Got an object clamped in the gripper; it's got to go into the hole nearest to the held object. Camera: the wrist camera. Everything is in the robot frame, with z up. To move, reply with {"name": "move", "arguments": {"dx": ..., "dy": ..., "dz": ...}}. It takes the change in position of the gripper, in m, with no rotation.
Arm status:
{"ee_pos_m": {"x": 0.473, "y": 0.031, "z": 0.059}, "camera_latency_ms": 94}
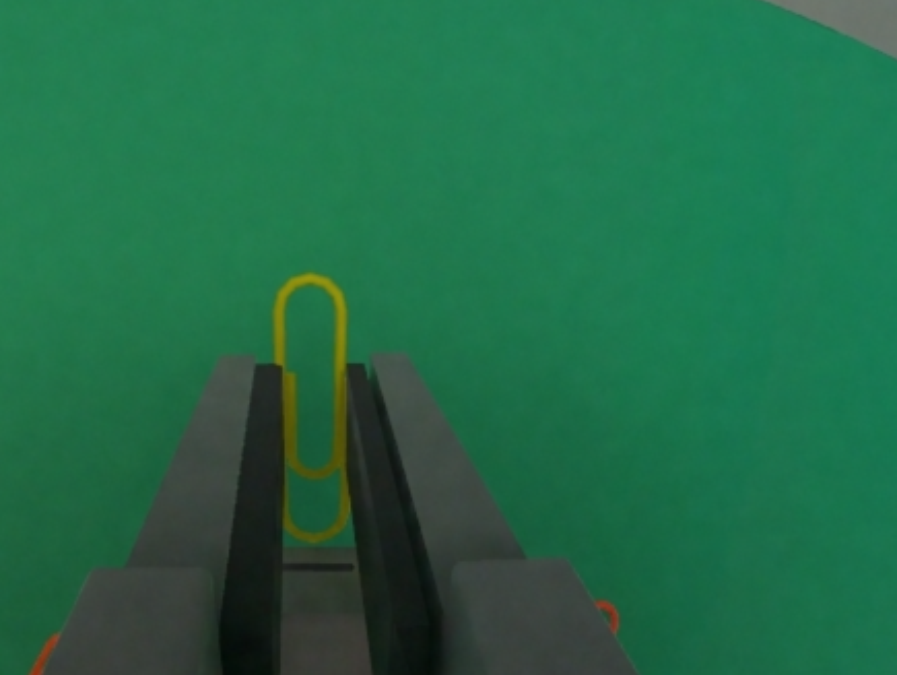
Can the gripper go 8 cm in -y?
{"name": "move", "arguments": {"dx": 0.000, "dy": -0.080, "dz": 0.000}}
